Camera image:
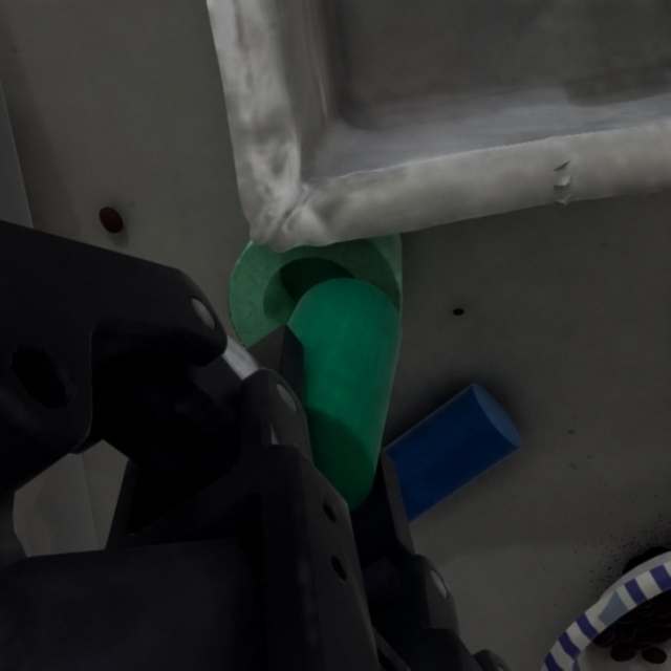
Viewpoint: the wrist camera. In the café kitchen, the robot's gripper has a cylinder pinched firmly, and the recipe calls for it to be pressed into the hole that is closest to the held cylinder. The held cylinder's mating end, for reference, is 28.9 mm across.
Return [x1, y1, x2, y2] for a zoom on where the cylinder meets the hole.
[210, 180, 540, 510]
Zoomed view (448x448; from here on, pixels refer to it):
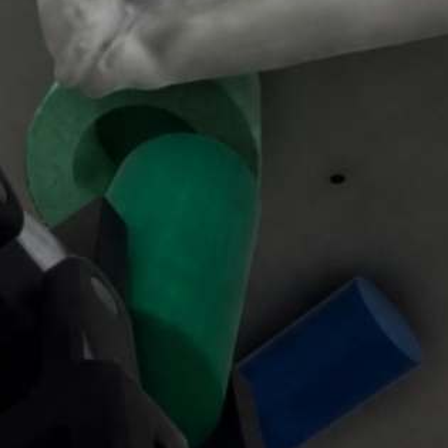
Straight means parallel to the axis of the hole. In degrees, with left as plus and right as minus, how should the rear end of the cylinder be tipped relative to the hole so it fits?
-4°
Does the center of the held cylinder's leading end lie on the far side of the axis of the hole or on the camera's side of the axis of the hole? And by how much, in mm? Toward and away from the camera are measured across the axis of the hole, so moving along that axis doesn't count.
Camera's side, 5.5 mm
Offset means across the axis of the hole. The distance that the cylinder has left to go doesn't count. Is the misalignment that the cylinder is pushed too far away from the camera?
No
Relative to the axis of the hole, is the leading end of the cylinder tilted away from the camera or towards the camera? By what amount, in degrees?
Towards, 5°
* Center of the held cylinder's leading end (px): [186, 201]
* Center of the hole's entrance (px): [141, 171]
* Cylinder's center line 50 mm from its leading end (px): [136, 349]
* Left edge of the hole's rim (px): [73, 155]
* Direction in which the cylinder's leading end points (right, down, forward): [0.16, -0.45, 0.88]
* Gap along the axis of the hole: 23.4 mm
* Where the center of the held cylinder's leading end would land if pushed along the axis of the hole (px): [193, 158]
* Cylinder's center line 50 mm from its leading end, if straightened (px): [164, 333]
